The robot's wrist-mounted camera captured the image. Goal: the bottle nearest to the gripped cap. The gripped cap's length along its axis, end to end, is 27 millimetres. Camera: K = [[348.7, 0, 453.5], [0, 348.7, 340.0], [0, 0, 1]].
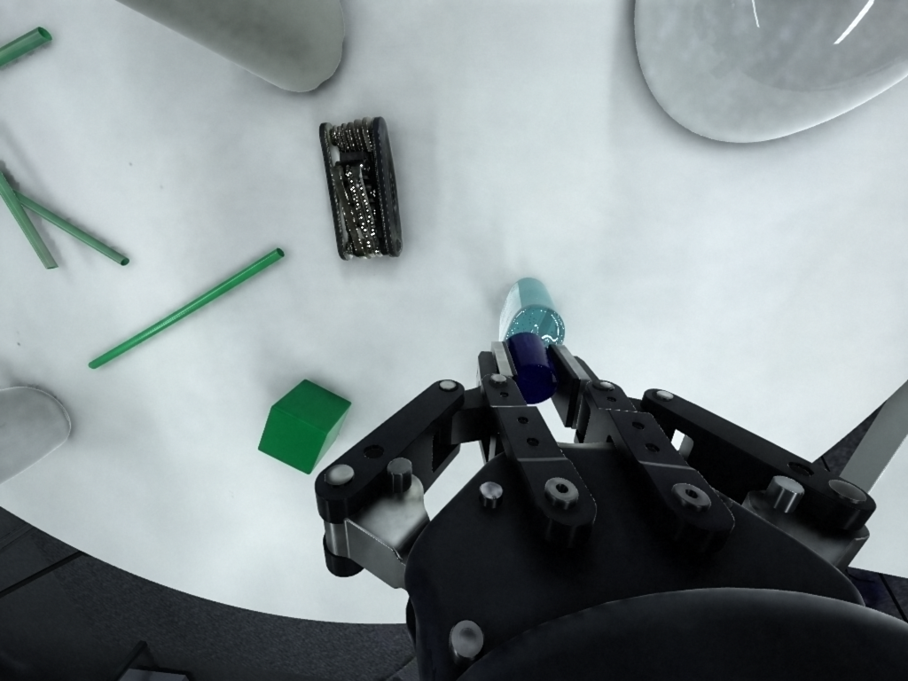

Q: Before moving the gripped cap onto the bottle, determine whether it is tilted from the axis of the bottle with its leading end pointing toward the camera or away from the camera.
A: toward

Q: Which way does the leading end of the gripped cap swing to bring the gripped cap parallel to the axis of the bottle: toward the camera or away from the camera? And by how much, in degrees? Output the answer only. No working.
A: away, 14°

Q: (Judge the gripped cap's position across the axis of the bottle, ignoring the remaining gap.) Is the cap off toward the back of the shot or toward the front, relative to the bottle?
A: Toward the front

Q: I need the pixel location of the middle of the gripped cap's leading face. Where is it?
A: [523, 350]

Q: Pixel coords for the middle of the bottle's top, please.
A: [530, 350]

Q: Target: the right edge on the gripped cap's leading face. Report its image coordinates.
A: [546, 346]

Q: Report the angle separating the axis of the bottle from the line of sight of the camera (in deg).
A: 22°

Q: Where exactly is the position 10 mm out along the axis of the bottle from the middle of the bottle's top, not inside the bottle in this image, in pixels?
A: [532, 357]

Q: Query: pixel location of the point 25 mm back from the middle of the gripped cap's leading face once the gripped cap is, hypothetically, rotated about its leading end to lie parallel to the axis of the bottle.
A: [526, 371]

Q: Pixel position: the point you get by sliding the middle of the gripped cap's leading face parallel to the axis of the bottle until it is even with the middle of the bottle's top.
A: [522, 339]

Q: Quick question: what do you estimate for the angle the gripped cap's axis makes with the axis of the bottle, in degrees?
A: 14°
